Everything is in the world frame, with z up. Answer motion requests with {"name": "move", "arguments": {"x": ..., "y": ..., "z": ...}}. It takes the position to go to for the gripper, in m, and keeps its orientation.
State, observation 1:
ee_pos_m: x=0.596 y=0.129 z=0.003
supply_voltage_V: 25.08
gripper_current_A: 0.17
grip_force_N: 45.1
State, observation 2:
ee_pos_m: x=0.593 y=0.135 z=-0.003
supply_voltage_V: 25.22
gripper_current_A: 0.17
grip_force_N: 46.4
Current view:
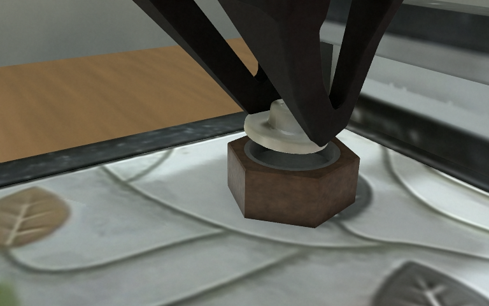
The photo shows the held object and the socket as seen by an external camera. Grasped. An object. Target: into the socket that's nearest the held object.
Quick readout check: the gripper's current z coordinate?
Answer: -0.003 m
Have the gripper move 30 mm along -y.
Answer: {"name": "move", "arguments": {"x": 0.593, "y": 0.105, "z": -0.003}}
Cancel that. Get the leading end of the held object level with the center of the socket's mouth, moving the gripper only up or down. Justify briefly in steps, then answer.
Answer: Now at x=0.593 y=0.135 z=-0.003
Move by x=0.000 y=0.000 z=-0.007
x: 0.593 + 0.000 = 0.593
y: 0.135 + 0.000 = 0.135
z: -0.003 - 0.007 = -0.010
Answer: {"name": "move", "arguments": {"x": 0.593, "y": 0.135, "z": -0.010}}
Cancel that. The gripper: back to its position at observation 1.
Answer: {"name": "move", "arguments": {"x": 0.596, "y": 0.129, "z": 0.003}}
